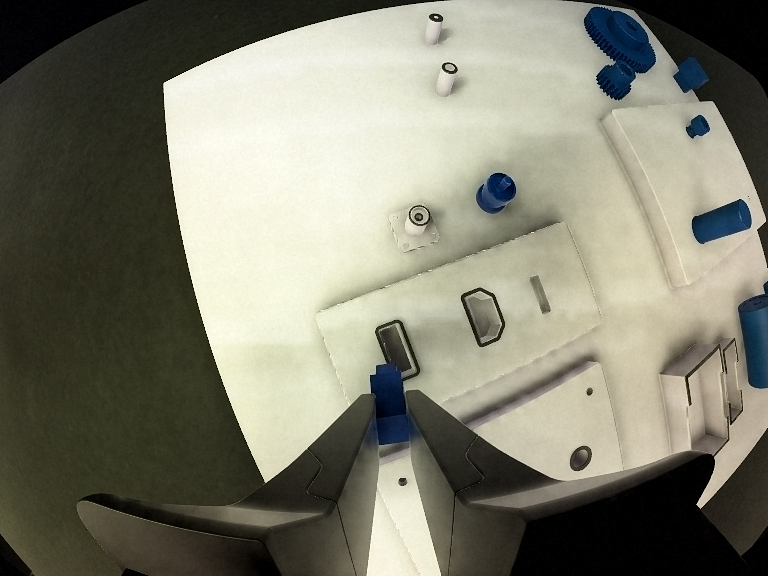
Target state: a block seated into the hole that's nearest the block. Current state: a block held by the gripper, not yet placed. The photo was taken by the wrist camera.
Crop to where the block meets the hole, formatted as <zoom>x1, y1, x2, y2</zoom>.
<zoom>280, 290, 480, 490</zoom>
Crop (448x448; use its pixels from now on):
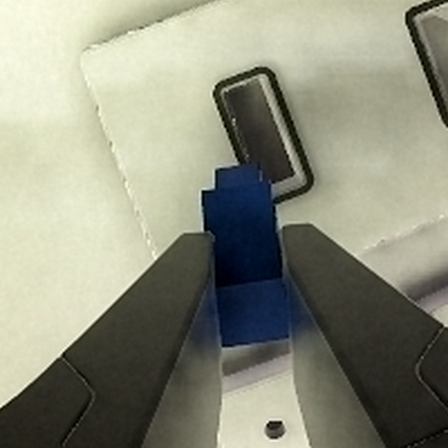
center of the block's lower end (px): [247, 217]
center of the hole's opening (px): [263, 137]
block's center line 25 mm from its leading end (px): [251, 310]
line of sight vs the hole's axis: 6°
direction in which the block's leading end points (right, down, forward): [-0.01, -0.21, 0.98]
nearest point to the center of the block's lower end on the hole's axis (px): [271, 142]
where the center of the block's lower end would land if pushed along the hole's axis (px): [242, 204]
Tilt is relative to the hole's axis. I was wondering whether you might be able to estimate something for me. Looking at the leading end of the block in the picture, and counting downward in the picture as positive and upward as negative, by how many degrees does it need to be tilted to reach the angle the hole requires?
+19°
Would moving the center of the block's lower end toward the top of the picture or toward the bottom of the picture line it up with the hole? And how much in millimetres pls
up, 12 mm
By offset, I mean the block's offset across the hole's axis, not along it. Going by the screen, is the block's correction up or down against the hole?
The correction is up on the screen.
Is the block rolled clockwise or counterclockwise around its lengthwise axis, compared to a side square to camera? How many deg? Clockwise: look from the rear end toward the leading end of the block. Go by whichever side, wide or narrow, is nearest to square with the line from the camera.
counterclockwise, 7°
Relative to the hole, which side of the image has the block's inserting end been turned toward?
Right
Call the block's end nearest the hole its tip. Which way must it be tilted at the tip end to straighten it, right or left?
left
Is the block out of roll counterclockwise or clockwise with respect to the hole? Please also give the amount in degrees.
clockwise, 10°
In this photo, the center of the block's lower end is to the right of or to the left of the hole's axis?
left
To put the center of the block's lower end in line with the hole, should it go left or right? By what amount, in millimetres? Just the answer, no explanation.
right, 4 mm
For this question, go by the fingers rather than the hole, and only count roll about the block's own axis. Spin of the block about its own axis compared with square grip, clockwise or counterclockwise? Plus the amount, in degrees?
counterclockwise, 6°
